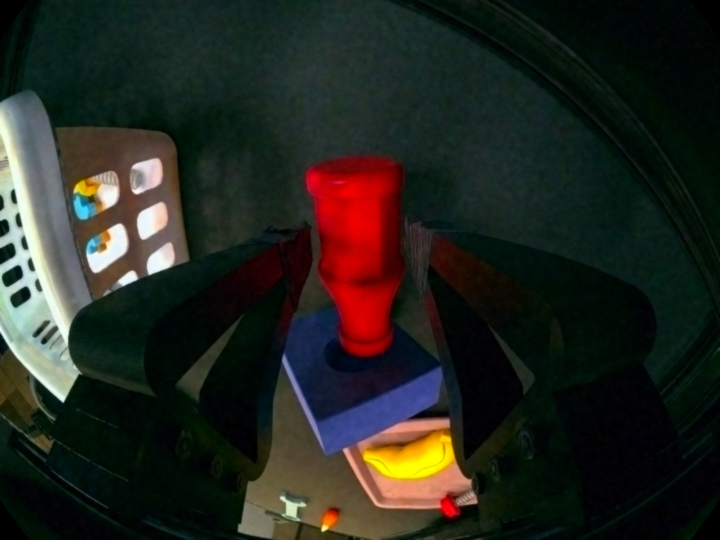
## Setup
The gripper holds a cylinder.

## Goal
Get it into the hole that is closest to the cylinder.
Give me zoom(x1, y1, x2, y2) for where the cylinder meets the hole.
zoom(230, 70, 580, 420)
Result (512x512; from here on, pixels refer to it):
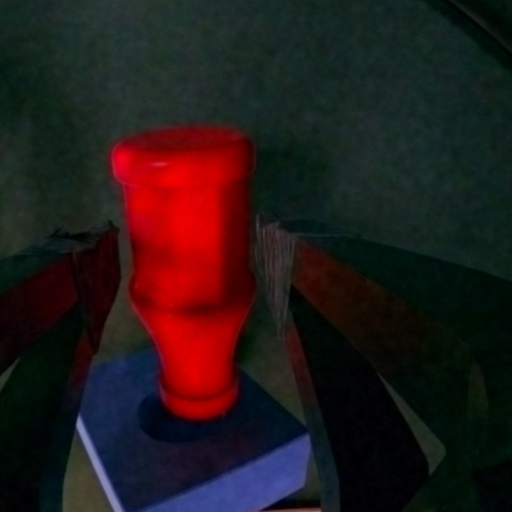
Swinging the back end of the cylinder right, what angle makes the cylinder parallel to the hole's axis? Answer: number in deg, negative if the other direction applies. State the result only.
0.0
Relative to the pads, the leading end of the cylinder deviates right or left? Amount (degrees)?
1.5° right
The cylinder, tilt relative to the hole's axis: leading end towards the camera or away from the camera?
Away
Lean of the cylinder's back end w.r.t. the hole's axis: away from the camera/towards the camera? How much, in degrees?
5.3° towards
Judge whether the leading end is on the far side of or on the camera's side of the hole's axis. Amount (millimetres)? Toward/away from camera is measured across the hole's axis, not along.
0 mm
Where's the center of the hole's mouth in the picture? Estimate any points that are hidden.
(180, 411)
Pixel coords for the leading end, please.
(199, 393)
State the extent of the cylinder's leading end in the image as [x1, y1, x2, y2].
[162, 368, 237, 421]
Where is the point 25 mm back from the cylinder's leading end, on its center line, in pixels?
(195, 327)
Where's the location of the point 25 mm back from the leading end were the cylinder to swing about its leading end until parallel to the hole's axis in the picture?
(194, 322)
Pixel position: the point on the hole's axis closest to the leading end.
(178, 394)
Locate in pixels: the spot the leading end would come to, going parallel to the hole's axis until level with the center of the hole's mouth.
(200, 410)
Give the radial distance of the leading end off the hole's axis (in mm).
6
